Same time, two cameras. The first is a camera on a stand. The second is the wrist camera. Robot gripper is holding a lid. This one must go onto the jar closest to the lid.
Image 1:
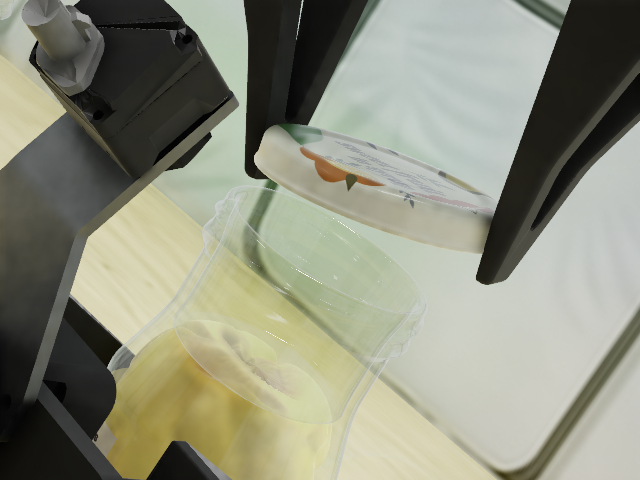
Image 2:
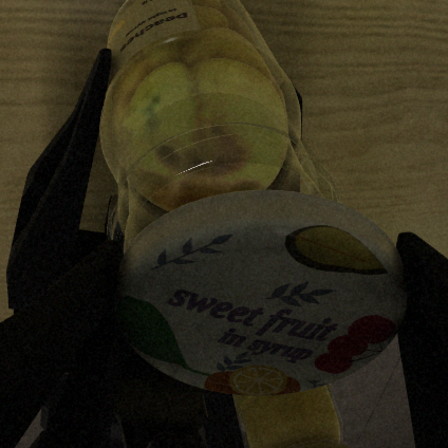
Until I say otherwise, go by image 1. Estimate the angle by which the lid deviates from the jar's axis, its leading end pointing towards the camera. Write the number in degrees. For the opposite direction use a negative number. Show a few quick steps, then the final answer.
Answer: Leading end at (375, 203)
10 mm back along its center line: (390, 162)
If it were straight, that would be at (398, 166)
The difference has a component of 0.7 px farther from the camera
At about 0.99 px/mm, that's 0.7 / 0.99 = 0.7 mm
Its tail end leans asin(0.7 / 10) = 4° that way, so its leading end points closer to the camera
Answer: 4

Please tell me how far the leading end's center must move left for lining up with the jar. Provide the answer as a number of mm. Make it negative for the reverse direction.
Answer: 3.5

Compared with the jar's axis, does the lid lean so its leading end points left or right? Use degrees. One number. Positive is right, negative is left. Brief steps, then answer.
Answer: Leading end at (375, 203)
10 mm back along its center line: (390, 162)
If it were straight, that would be at (398, 166)
The difference has a component of 8.5 px left
At about 4.4 px/mm, that's 8.5 / 4.4 = 1.9 mm
Its tail end leans asin(1.9 / 10) = 11° that way, so its leading end points right
Answer: 11

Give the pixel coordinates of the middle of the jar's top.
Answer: (330, 247)

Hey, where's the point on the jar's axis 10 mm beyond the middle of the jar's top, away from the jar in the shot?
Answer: (352, 212)

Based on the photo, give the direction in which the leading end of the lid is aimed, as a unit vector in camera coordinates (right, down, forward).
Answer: [-0.33, 0.92, 0.21]

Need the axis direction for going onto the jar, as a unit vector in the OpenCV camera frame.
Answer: [-0.50, 0.82, 0.29]

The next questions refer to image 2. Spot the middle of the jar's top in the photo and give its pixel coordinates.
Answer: (231, 251)

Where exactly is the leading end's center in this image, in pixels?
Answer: (260, 296)

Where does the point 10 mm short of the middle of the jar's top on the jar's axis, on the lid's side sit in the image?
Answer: (239, 283)

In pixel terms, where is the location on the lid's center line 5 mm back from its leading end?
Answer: (261, 315)

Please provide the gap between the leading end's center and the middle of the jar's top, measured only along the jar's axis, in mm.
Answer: 15.0

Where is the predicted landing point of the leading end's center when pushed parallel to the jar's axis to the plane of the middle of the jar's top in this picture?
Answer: (246, 247)

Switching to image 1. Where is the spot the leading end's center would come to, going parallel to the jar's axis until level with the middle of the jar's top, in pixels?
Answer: (342, 256)
